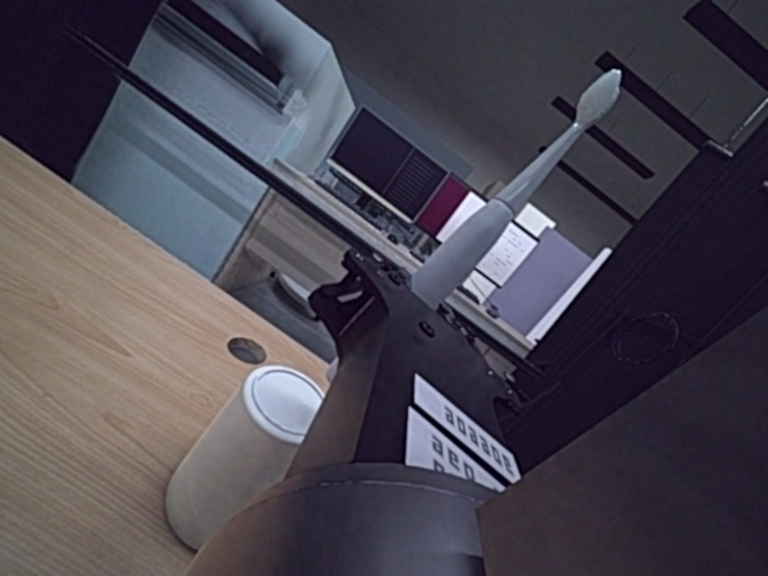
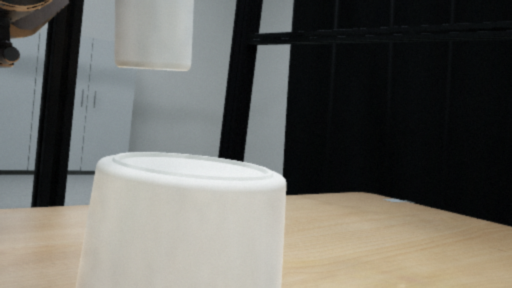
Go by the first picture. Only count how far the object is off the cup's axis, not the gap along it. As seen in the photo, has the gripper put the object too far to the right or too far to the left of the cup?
It has put it too far to the right.

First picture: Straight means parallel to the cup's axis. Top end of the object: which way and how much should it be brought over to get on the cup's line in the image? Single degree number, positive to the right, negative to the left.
-5°

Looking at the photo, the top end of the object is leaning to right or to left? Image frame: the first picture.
right

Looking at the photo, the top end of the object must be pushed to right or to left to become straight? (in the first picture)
left

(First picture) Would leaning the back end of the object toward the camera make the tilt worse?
No

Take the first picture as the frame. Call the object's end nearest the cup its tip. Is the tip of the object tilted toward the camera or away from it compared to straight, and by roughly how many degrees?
Toward the camera, 2°

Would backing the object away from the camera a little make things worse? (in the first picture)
No
